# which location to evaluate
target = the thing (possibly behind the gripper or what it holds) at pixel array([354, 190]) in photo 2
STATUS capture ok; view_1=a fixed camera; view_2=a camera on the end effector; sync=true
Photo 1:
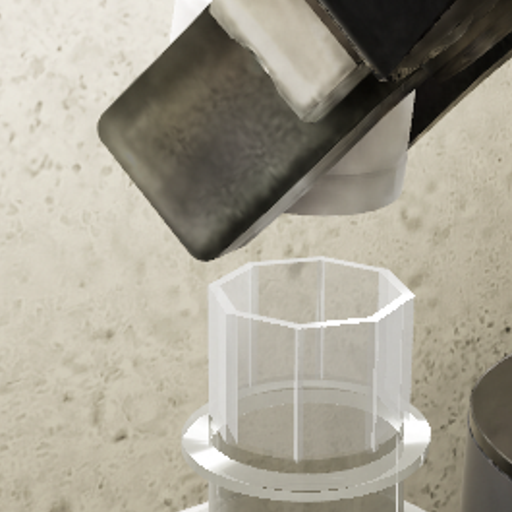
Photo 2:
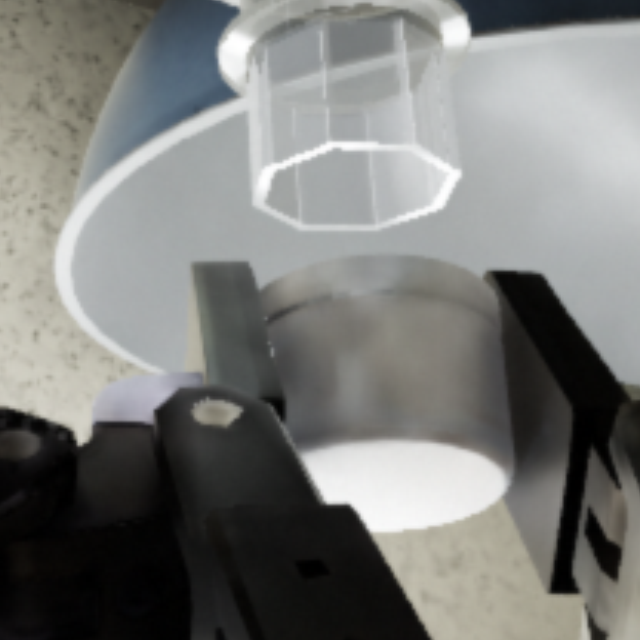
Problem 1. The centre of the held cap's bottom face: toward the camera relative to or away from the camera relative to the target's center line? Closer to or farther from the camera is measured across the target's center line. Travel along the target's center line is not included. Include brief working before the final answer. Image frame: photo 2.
Photo 2: leading end at [368, 318], target at [354, 190]
Photo 1: leading end at [280, 170], target at [311, 289]
Let g be the gap along the axis, d the offset away from photo 2's camera, and s the offset to the right in photo 2
s ≈ 0.4 mm
In photo 2 it looks 15.8 mm out along the axis: 0.9 g + 0.43 d = 15.8
In photo 1 it looks -4.0 mm across the axis (right is positive): -0.96 d - 0.28 s = -4.0
Solving: g = 15.6 mm, d = 4.0 mm
So: away
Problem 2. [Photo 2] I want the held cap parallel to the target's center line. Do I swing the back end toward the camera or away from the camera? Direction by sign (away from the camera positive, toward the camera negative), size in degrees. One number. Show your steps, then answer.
If it were straight, the held cap would be seen about 70° from end-on
It's seen about 62° from end-on
Its back end leans 70 - 62 = 8° toward the camera, so its leading end points away from the camera
So: 8
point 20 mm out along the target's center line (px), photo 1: [312, 138]
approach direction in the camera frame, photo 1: [-0.04, 0.95, 0.32]
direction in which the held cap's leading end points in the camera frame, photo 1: [-0.18, 0.92, 0.34]
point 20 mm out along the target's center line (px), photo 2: [366, 342]
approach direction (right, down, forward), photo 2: [-0.01, -0.88, 0.48]
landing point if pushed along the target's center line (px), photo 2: [358, 203]
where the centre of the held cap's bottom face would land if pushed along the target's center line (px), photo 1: [279, 287]
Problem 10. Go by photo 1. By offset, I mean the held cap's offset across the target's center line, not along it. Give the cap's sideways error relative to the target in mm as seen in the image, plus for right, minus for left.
-4.0 mm
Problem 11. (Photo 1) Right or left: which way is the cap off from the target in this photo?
It's off to the left.
